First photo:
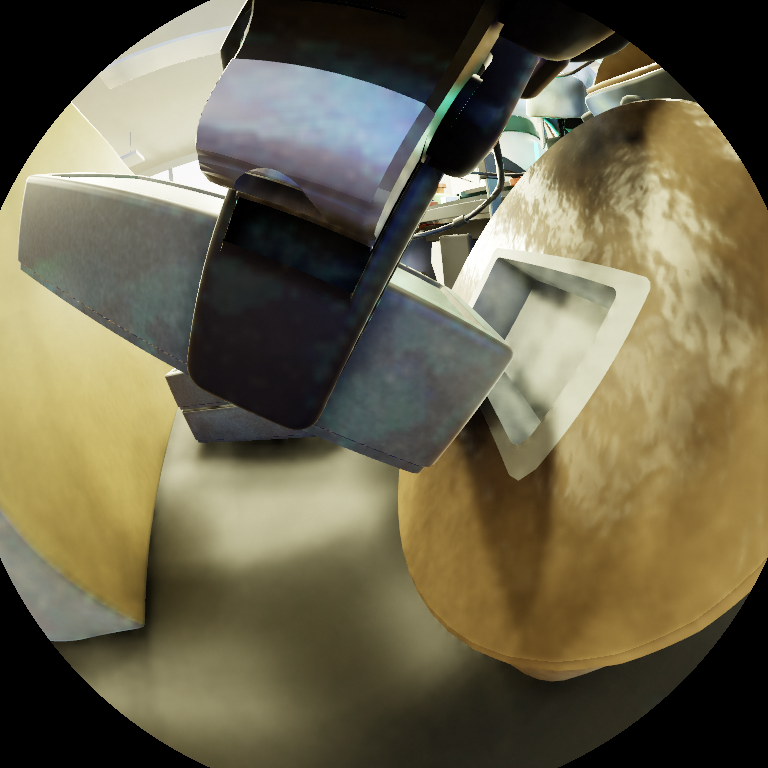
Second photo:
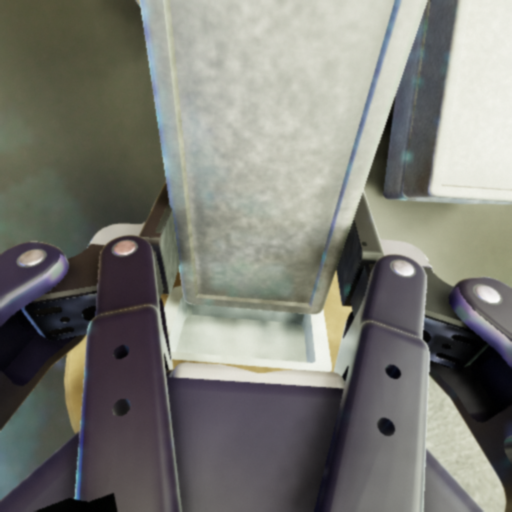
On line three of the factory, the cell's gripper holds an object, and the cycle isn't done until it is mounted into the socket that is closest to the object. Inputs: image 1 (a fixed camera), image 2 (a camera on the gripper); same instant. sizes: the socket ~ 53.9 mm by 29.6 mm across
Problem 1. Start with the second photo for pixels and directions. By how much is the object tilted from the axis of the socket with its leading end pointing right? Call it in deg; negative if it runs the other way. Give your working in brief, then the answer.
Leading end at [254, 283]
50 mm back along its center line: [264, 174]
If it were straight, that would be at [264, 169]
The difference has a component of 0.3 px left
At about 3.25 px/mm, that's 0.3 / 3.25 = 0.1 mm
Its tail end leans asin(0.1 / 50) = 0° that way
So: 0
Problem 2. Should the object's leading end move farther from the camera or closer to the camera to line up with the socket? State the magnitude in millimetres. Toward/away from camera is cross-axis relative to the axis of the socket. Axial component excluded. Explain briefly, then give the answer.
The second photo: leading end at [254, 283], socket at [243, 323]
The first photo: leading end at [447, 361], socket at [508, 323]
Let g be the gap along the axis, d the offset away from the second photo's camera, and s the offset to the right in the second photo
s ≈ 3.2 mm
In the second photo it looks 16.4 mm out along the axis: 0.62 g + 0.78 d - 0.02 s = 16.4
In the first photo it looks 8.7 mm out along the axis: 0.9 g + 0.03 d + 0.44 s = 8.7
Solving: g = 7.6 mm, d = 15.1 mm
So: closer, 15.1 mm
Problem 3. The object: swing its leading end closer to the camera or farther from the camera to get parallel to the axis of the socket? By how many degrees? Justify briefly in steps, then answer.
Leading end at [254, 283]
50 mm back along its center line: [264, 174]
If it were straight, that would be at [264, 169]
The difference has a component of 4.8 px closer to the camera
At about 1.41 px/mm, that's 4.8 / 1.41 = 3.4 mm
Its tail end leans asin(3.4 / 50) = 4° that way, so its leading end points farther from the camera
So: closer, 4 degrees
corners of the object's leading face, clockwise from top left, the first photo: [455, 291], [522, 355], [427, 480], [413, 364]
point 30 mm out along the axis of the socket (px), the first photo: [382, 264]
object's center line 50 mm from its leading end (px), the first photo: [253, 273]
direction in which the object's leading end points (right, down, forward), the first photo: [0.90, 0.40, 0.18]
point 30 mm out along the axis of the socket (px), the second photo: [247, 266]
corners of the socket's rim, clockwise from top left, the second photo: [183, 291], [309, 301], [316, 363], [164, 351]
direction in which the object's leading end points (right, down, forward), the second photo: [-0.06, 0.72, 0.69]
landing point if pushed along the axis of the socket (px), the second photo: [253, 296]
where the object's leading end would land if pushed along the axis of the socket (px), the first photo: [473, 373]
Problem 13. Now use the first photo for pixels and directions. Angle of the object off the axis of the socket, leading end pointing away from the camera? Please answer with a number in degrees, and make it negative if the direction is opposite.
1
